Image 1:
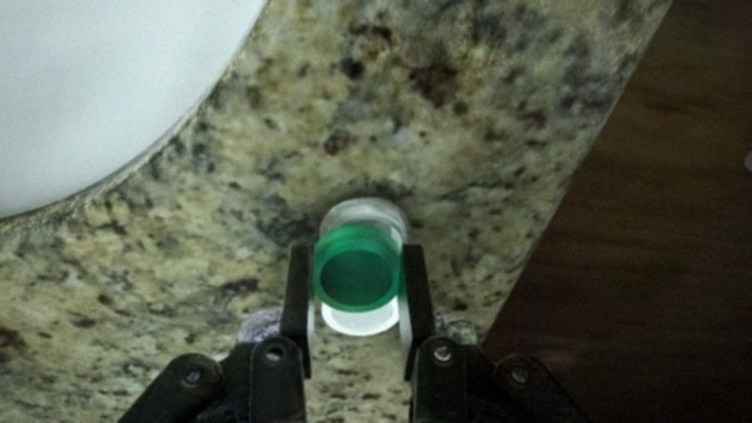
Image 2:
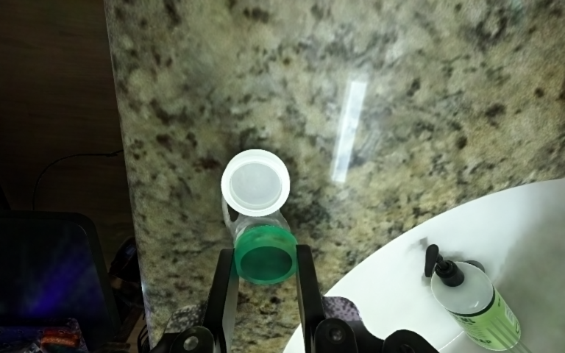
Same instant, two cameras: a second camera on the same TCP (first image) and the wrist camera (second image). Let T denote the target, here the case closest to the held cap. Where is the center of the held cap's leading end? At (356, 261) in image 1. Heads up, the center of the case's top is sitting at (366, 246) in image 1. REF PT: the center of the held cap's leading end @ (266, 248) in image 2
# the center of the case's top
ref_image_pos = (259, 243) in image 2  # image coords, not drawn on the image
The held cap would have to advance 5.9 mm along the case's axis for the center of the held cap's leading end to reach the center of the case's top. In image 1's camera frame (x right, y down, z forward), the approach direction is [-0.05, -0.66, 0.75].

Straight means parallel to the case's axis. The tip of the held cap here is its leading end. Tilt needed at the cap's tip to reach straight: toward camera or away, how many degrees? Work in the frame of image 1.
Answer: Toward, 9°
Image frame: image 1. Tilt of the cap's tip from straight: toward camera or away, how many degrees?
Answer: Away, 9°
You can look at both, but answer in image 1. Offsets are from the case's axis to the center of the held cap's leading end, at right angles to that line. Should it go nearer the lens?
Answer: Yes
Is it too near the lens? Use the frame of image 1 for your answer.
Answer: No
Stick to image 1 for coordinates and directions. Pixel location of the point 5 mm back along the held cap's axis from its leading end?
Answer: (356, 271)
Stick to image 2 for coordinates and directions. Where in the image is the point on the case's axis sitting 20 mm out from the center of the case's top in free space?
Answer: (257, 273)
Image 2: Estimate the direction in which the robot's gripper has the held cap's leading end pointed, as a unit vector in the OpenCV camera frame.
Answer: [-0.06, -0.52, 0.85]
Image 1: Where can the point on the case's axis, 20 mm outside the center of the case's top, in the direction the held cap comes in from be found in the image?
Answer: (369, 291)
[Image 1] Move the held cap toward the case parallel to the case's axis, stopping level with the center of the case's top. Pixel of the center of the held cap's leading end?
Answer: (355, 249)
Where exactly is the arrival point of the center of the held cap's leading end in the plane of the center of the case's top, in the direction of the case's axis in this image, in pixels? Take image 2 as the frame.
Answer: (266, 241)
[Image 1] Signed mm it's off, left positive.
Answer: 3.7 mm
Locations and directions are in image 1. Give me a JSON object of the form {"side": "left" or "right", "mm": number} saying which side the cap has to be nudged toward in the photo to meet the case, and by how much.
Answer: {"side": "right", "mm": 3.7}
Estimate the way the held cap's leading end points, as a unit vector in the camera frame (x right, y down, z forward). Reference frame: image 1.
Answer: [-0.04, -0.54, 0.84]
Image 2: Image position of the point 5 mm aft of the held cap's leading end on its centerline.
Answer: (266, 257)
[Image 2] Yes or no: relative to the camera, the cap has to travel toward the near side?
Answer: No
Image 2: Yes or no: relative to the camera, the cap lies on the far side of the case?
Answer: No
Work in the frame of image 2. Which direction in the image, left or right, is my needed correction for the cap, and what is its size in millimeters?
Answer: Left, 3.4 mm
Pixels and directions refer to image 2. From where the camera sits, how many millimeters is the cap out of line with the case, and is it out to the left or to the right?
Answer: 3.4 mm, to the right
